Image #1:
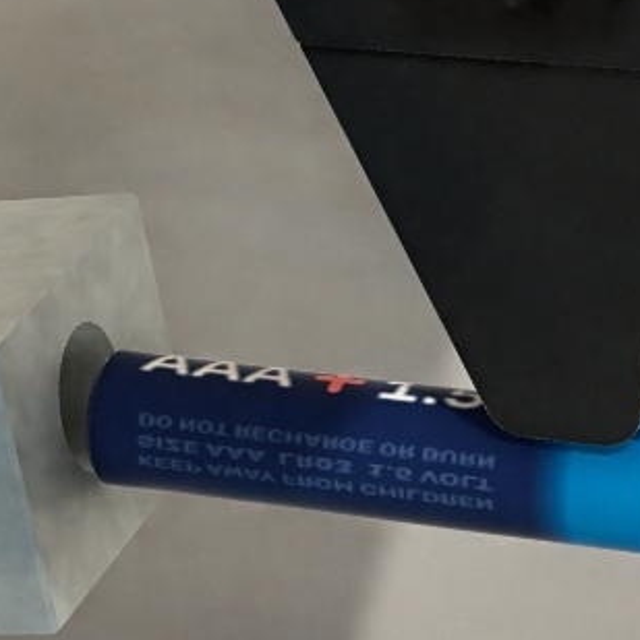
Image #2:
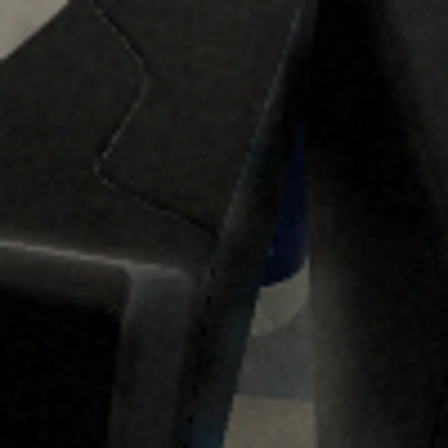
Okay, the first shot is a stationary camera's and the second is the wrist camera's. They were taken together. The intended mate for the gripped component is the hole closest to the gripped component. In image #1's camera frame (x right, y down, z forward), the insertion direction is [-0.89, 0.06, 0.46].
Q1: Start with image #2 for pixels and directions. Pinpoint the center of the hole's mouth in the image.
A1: [235, 265]
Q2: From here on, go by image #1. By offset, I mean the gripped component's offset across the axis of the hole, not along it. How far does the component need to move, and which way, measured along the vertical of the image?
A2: 1.6 mm toward the top
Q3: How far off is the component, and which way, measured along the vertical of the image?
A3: 1.6 mm toward the bottom
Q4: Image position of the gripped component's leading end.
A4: [107, 416]
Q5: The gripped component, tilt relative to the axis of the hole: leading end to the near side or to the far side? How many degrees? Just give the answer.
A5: 4° to the near side
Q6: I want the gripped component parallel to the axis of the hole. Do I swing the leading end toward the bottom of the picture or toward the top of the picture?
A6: down
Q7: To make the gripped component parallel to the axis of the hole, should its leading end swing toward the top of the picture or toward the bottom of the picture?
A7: down
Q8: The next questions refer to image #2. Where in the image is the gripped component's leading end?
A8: [244, 239]
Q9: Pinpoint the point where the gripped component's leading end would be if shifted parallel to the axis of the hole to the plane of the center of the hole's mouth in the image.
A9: [242, 249]
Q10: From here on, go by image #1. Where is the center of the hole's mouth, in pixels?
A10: [91, 396]
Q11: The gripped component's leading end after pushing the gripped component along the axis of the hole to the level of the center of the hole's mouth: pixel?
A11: [93, 416]
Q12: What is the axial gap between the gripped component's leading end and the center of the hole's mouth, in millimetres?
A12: 1.3
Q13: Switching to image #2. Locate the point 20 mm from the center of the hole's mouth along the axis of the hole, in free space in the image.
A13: [267, 95]
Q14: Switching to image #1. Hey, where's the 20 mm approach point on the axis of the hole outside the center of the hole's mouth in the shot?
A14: [324, 388]
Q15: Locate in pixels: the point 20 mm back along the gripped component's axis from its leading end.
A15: [346, 445]
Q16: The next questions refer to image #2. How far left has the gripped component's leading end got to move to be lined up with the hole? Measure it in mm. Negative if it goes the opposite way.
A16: 0.2
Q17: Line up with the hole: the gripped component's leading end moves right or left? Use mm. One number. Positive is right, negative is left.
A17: -0.2
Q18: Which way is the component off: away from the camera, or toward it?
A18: away
